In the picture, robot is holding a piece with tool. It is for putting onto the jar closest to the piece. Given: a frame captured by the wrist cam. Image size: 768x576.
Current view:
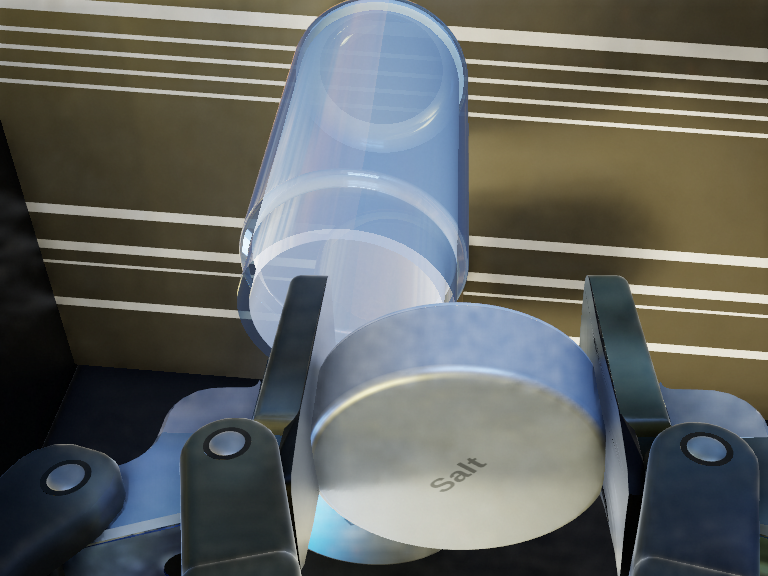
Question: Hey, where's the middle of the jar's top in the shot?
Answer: (352, 271)
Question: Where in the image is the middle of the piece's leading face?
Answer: (455, 402)
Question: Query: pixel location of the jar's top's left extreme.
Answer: (240, 262)
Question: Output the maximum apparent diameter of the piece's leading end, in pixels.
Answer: 287 px
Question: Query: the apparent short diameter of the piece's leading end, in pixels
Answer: 183 px
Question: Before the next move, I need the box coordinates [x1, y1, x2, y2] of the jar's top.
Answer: [241, 179, 464, 348]
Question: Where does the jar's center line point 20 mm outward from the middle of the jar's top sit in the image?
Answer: (340, 349)
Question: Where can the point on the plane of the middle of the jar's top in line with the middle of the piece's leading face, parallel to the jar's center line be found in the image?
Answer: (457, 263)
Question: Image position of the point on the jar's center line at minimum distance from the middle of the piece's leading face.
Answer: (332, 408)
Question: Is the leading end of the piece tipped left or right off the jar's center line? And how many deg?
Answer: left, 1°
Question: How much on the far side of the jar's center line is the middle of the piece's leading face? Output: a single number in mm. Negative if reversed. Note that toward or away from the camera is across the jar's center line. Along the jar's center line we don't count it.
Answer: -3.9
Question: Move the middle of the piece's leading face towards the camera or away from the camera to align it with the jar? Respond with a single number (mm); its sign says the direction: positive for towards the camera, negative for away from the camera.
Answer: -3.9
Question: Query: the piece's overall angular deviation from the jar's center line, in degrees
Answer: 1°
